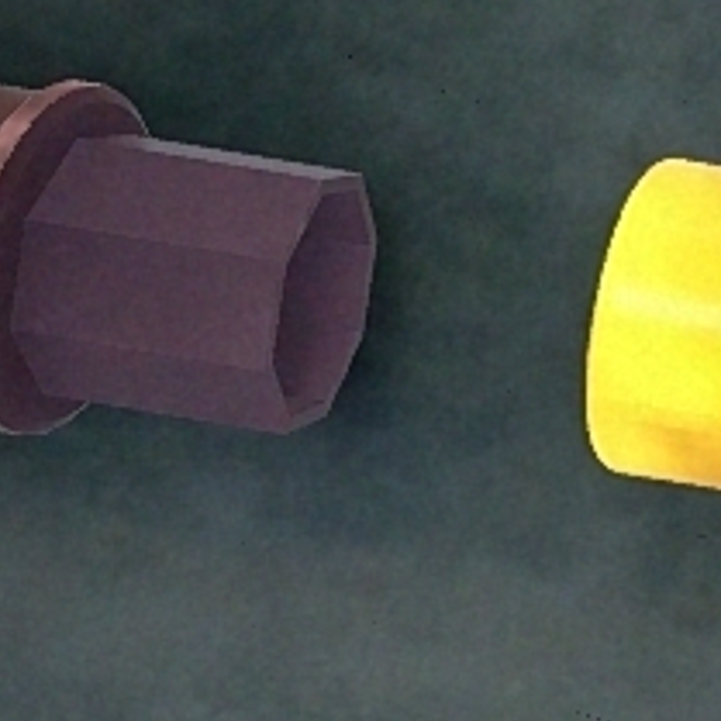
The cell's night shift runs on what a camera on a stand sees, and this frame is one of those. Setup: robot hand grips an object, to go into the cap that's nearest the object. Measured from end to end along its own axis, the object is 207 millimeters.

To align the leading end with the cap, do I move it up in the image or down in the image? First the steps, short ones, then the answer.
Leading end at x=326, y=301, cap at x=632, y=311
Gap along the axis ≈ 24.8 mm
Pushed straight in, it lands at x=597, y=346
Its miss has a component of 40.9 px down in the image
Scale that way ≈ 11.05 px/mm
Offset = 40.9 / 11.05 = 3.7 mm
Final answer: up
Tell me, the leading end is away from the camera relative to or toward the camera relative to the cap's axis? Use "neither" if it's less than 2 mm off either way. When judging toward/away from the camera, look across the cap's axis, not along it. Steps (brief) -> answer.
Leading end at x=326, y=301, cap at x=632, y=311
Gap along the axis ≈ 24.8 mm
Pushed straight in, it lands at x=597, y=346
Its miss has a component of 28.0 px toward the camera
Scale that way ≈ 2.84 px/mm
Offset = 28.0 / 2.84 = 9.9 mm
Final answer: toward
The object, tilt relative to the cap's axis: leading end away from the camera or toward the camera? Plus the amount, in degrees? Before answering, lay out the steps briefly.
Leading end at x=326, y=301
20 mm back along its center line: x=107, y=265
If it were straight, that would be at x=110, y=265
The difference has a component of 3.0 px toward the camera
At about 5.67 px/mm, that's 3.0 / 5.67 = 0.5 mm
Its tail end leans asin(0.5 / 20) = 1° that way, so its leading end points away from the camera
Final answer: away, 1°
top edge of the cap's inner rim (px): x=658, y=175
